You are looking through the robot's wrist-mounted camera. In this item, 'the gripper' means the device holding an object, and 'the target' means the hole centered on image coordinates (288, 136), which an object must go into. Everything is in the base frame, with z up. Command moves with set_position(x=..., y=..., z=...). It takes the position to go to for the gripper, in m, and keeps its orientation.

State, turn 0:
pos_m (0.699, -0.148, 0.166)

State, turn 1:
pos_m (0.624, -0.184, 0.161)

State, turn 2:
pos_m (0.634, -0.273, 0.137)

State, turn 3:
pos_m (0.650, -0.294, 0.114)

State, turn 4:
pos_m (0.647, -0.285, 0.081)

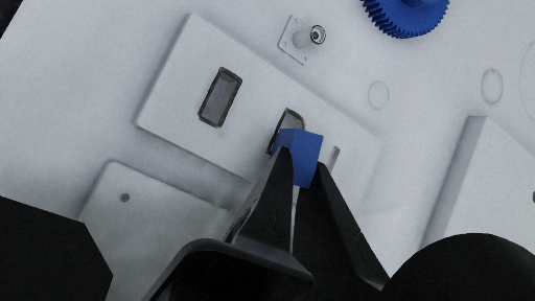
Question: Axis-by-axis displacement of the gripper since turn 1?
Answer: (0.023, -0.101, -0.080)
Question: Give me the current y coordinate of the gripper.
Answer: -0.285
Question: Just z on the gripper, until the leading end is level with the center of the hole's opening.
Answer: set_position(x=0.647, y=-0.285, z=0.077)
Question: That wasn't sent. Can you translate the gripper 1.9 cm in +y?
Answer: set_position(x=0.647, y=-0.266, z=0.081)
